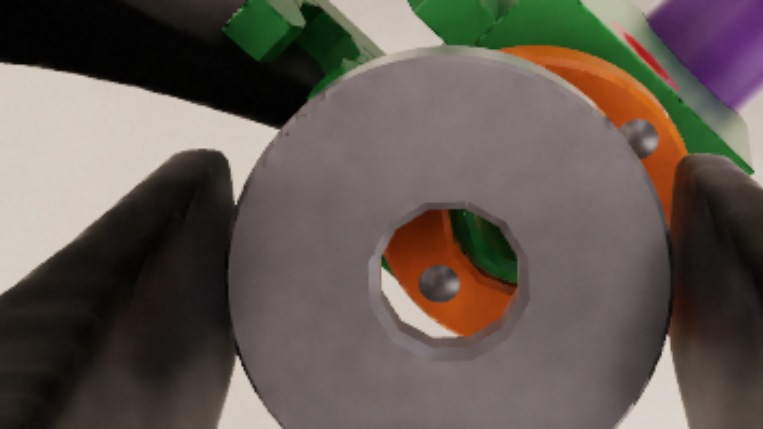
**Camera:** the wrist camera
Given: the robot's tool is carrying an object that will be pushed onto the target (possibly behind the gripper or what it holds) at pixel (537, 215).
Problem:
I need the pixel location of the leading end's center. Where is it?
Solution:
[450, 251]
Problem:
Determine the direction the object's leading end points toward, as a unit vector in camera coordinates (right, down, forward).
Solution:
[0.01, -0.03, 1.00]
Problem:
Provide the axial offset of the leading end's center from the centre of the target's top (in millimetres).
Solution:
9.7
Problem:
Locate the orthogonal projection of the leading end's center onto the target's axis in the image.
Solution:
[542, 253]
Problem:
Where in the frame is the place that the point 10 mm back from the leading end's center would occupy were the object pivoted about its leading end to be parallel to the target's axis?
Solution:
[448, 297]
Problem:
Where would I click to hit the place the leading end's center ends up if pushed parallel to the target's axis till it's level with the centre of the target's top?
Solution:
[452, 213]
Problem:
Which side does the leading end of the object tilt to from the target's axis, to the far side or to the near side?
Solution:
Far side
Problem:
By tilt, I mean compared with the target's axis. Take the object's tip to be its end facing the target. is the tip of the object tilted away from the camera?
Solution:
yes
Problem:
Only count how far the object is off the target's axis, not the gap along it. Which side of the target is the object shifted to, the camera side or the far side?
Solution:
The camera side, 0.7 mm.
